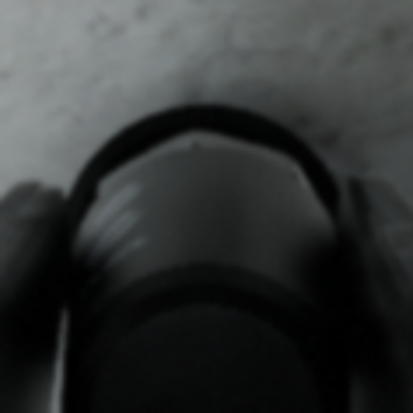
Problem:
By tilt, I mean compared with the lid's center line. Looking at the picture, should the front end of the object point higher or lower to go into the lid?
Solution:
lower
